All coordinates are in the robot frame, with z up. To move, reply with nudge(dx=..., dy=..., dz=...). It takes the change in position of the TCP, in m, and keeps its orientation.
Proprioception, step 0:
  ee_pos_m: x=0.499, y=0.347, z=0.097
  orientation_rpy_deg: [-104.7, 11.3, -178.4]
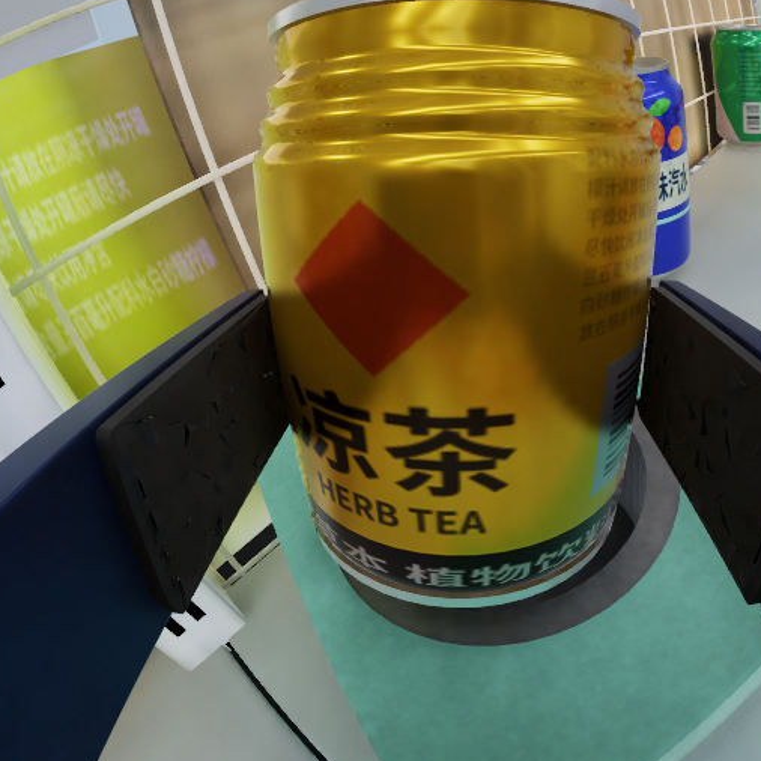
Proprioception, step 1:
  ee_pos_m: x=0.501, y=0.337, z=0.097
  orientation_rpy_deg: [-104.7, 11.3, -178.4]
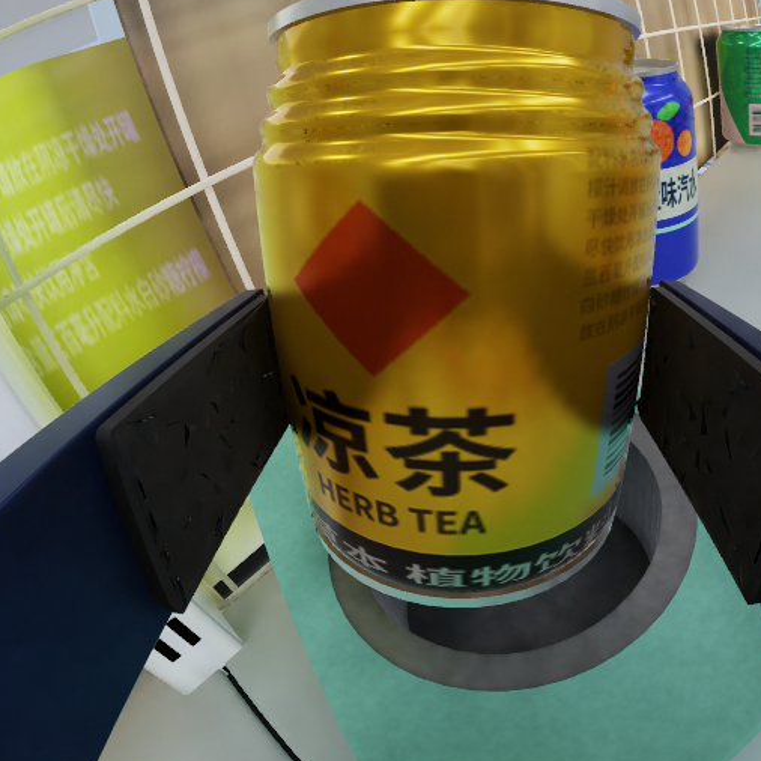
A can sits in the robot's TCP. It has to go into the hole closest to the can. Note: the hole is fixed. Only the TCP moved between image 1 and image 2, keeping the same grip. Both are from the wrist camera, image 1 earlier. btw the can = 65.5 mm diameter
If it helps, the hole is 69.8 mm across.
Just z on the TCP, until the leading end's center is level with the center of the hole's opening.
nudge(dx=0.000, dy=0.000, dz=-0.010)
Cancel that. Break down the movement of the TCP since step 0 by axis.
x=0.002, y=-0.010, z=0.000
